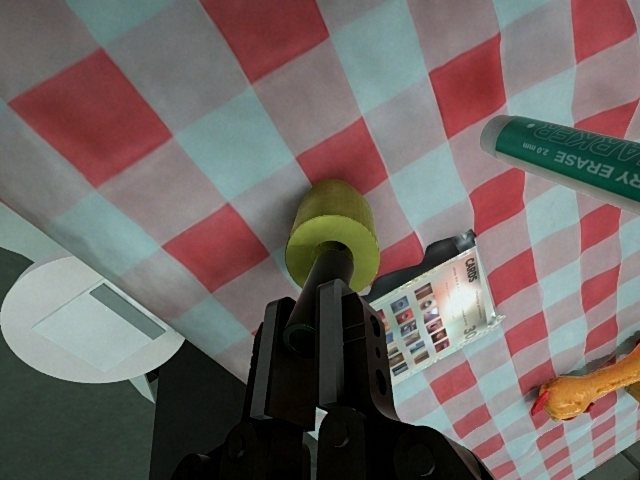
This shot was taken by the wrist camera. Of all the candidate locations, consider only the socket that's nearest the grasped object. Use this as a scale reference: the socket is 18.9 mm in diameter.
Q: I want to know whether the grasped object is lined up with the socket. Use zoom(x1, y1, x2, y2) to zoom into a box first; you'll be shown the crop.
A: zoom(220, 200, 410, 390)
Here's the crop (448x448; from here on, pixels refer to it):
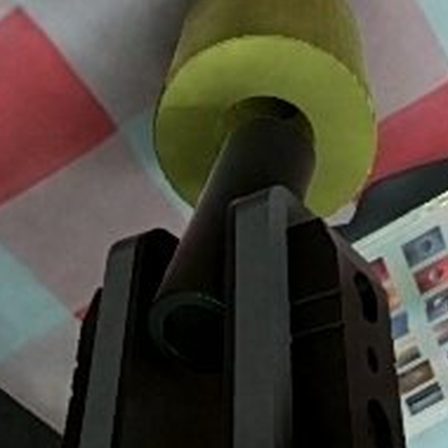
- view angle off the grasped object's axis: 34.0°
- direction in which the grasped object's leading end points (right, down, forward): [0.25, -0.45, 0.86]
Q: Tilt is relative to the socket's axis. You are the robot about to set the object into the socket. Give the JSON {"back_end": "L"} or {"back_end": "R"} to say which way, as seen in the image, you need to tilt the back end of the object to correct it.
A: {"back_end": "R"}
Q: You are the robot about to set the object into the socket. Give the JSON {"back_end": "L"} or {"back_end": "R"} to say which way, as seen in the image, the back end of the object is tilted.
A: {"back_end": "L"}
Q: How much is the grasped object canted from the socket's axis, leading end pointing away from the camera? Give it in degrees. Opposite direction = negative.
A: -3.0
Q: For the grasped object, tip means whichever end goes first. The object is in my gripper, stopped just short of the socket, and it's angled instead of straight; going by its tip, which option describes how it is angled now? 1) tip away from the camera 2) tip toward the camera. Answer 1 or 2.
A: 2
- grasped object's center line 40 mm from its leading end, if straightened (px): (260, 311)
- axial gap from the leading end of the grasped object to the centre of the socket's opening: 12.8 mm
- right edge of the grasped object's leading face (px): (317, 165)
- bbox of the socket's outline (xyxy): [213, 95, 314, 184]
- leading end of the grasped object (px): (270, 156)
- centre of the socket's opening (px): (264, 141)
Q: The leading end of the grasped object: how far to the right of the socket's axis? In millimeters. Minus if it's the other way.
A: 1.3
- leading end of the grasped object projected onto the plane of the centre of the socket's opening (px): (272, 122)
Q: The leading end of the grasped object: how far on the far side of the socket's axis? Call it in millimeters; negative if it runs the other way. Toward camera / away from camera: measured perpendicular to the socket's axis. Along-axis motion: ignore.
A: -4.0
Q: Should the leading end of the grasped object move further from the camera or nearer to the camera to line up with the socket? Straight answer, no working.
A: further
